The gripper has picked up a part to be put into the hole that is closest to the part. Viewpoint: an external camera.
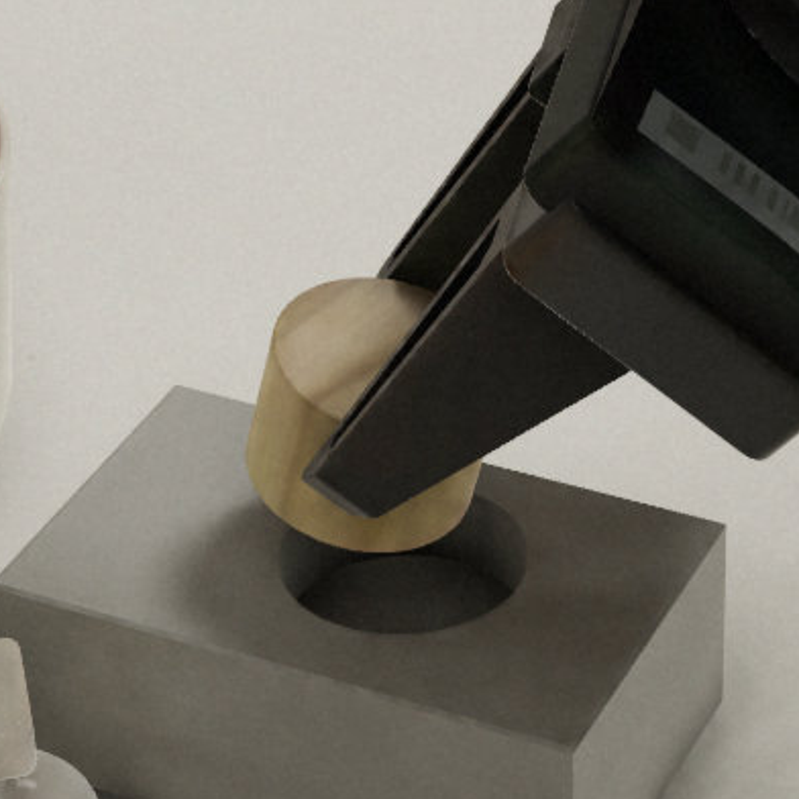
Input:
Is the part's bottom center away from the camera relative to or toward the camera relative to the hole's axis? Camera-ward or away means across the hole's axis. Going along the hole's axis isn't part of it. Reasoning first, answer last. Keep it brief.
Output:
Bottom at (358, 471), hole at (403, 555)
Gap along the axis ≈ 11.9 mm
Pushed straight in, it lands at (362, 541)
Its miss has a component of 15.7 px away from the camera
Scale that way ≈ 4.4 px/mm
Offset = 15.7 / 4.4 = 3.6 mm
So: Away
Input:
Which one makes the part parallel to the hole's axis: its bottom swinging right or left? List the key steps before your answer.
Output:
Bottom at (358, 471)
20 mm back along its center line: (387, 362)
If it were straight, that would be at (352, 348)
The difference has a component of 34.1 px right
At about 7.57 px/mm, that's 34.1 / 7.57 = 4.5 mm
Its back end leans asin(4.5 / 20) = 13° that way, so its bottom points left
So: Right
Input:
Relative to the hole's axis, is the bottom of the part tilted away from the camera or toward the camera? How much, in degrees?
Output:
Away, 8°
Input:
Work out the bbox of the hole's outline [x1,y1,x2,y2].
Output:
[278, 482, 528, 633]
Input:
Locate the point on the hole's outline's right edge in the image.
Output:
(529, 550)
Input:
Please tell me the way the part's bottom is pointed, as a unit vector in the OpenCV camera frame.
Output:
[-0.19, 0.74, 0.64]
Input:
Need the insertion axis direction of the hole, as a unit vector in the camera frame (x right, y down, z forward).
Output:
[0.04, 0.84, 0.55]
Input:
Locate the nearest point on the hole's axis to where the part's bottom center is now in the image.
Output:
(400, 485)
